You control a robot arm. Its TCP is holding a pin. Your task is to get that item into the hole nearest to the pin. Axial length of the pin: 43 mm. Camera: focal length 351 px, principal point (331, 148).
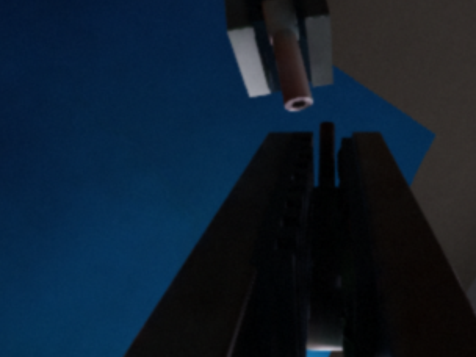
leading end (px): (327, 123)
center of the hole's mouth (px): (298, 103)
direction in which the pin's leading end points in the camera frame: [0.00, -0.93, 0.37]

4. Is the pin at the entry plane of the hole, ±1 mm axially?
no
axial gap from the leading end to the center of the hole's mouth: 6.0 mm
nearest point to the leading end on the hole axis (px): (303, 128)
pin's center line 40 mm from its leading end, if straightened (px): (367, 325)
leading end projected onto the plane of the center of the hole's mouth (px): (322, 99)

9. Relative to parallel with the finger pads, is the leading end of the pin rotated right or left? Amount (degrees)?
0°

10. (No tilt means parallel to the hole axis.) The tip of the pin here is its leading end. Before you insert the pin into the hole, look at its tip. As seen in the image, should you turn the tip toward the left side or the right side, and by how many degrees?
The left side, 11 degrees

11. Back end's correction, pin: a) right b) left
a

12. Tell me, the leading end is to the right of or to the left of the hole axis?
right

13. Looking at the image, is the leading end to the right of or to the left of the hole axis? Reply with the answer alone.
right
